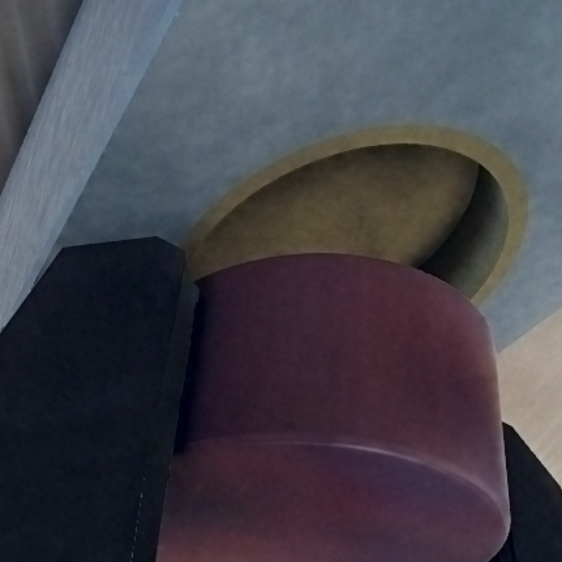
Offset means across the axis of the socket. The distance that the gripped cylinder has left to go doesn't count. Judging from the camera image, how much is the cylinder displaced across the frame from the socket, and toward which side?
6.0 mm toward the left
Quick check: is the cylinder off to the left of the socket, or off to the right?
It's off to the left.
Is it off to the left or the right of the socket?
left
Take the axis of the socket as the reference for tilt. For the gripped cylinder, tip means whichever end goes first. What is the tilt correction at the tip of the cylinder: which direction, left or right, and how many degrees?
Left, 14°
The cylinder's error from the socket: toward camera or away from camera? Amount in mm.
Toward camera, 3.3 mm.
